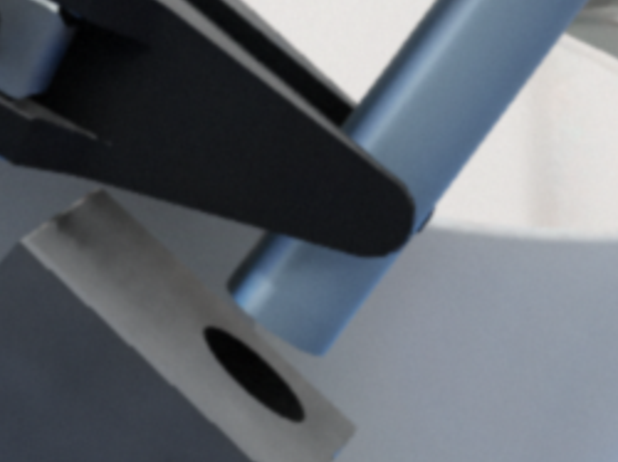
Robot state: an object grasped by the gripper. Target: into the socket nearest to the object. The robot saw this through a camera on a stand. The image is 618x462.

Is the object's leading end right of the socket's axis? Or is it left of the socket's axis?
Left
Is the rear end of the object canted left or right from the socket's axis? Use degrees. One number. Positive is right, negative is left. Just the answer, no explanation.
-6.3
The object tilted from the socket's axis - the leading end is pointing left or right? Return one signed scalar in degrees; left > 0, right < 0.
-6.3
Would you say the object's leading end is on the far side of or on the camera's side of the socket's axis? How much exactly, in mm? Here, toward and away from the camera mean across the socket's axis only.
0 mm
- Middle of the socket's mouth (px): (254, 374)
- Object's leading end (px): (276, 317)
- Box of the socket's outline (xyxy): [203, 327, 305, 422]
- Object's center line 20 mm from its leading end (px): (399, 151)
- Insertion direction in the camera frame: [-0.65, 0.71, 0.27]
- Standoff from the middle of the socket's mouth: 5 mm
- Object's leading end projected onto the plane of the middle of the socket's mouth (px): (237, 358)
